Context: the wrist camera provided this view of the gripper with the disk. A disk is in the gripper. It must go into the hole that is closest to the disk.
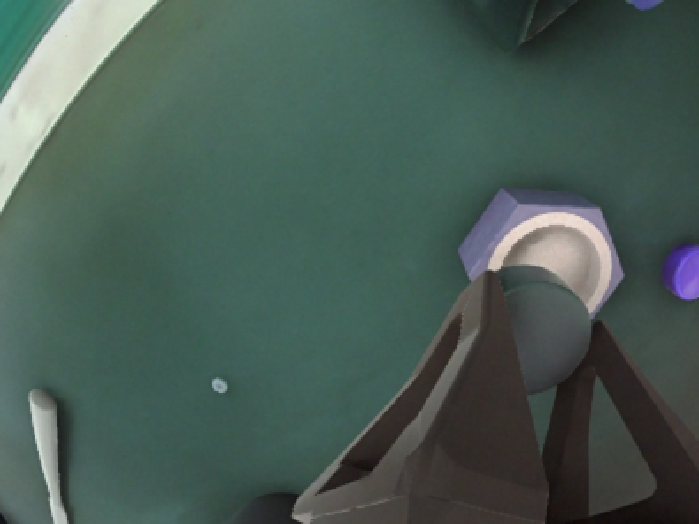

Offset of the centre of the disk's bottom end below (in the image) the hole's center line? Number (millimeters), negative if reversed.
4.6
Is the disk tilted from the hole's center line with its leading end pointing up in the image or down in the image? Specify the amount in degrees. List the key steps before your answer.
Leading end at (517, 320)
10 mm back along its center line: (525, 335)
If it were straight, that would be at (525, 336)
The difference has a component of 0.3 px up in the image
At about 2.87 px/mm, that's 0.3 / 2.87 = 0.1 mm
Its back end leans asin(0.1 / 10) = 1° that way, so its leading end points down in the image
Answer: 1 degree down
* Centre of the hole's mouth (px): (551, 277)
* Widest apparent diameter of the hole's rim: 108 px
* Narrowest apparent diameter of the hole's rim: 93 px
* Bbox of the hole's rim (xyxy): [498, 225, 600, 324]
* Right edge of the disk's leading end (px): (573, 313)
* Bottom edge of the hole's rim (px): (548, 324)
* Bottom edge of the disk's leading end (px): (515, 370)
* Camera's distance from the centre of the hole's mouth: 16.5 cm
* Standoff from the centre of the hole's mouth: 21.5 mm
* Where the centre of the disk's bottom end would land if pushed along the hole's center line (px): (502, 293)
